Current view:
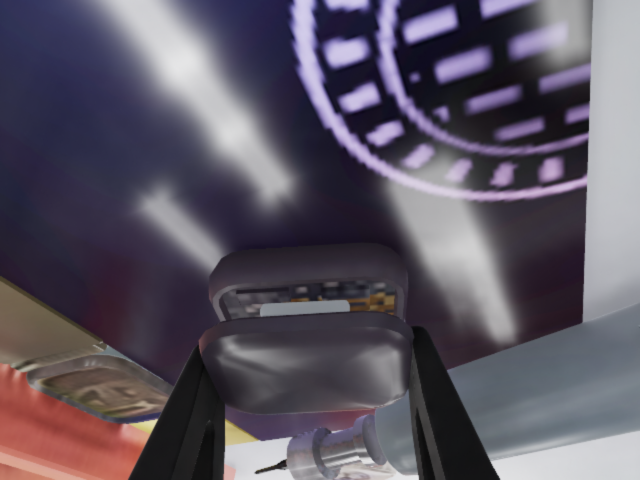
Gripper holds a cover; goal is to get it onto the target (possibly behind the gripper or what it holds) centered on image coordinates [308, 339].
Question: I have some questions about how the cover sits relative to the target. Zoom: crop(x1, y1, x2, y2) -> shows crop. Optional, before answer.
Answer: crop(150, 120, 470, 440)
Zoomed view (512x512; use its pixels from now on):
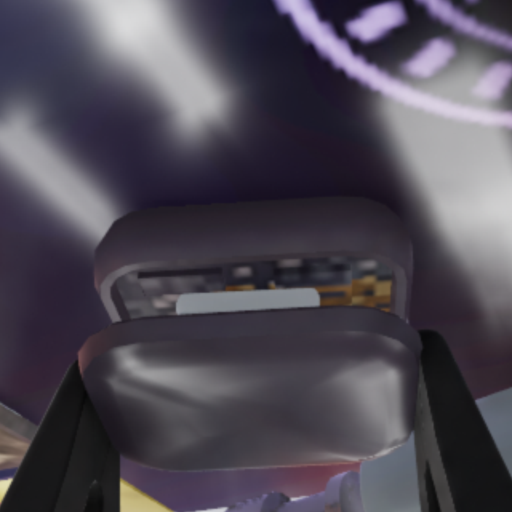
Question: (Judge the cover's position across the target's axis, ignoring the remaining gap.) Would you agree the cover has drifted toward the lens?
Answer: Yes
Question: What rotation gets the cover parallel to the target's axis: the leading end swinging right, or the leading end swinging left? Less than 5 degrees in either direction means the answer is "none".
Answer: none
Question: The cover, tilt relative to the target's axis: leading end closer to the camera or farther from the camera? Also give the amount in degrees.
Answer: Farther, 5 degrees
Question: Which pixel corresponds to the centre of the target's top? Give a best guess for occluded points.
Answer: (254, 350)
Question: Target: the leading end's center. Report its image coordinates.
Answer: (256, 387)
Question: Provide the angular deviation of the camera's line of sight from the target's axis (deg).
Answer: 63 degrees
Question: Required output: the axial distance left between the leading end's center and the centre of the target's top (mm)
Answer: 9.8 mm
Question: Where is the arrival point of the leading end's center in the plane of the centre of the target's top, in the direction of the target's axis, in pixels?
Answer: (256, 321)
